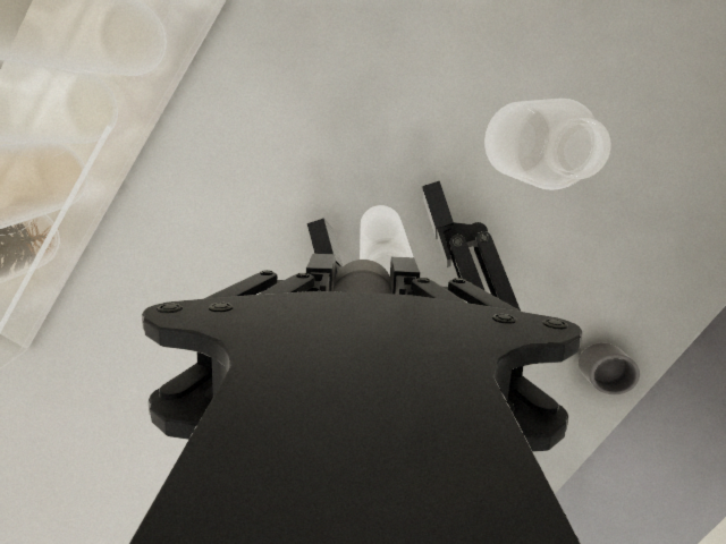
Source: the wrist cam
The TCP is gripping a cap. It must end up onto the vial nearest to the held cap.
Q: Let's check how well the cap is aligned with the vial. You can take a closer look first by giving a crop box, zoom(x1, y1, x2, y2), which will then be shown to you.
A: zoom(260, 160, 440, 340)
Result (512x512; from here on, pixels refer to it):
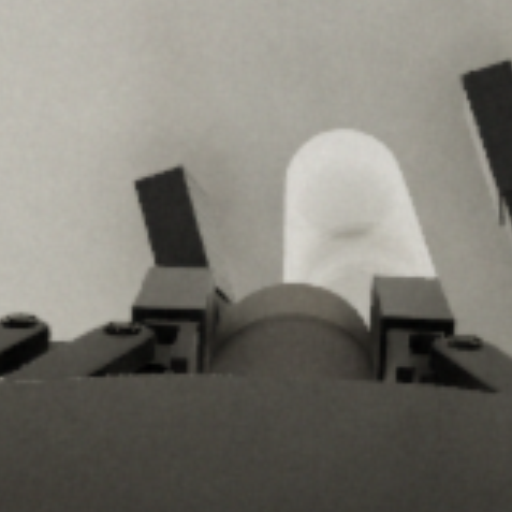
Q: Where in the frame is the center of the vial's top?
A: (365, 327)
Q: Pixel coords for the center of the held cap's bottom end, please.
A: (291, 358)
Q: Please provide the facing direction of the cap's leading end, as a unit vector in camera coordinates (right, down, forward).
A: [0.00, -0.36, 0.93]
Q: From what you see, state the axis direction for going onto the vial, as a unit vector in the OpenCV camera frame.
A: [0.00, -0.30, 0.95]
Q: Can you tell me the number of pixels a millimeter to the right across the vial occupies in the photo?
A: 8.1
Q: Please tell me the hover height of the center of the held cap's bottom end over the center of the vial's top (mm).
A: 2.6 mm
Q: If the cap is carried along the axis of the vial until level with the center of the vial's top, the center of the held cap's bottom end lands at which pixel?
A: (291, 351)
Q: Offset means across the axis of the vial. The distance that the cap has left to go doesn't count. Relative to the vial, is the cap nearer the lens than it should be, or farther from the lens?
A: Farther
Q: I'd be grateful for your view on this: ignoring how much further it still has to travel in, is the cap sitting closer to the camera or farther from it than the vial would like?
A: farther
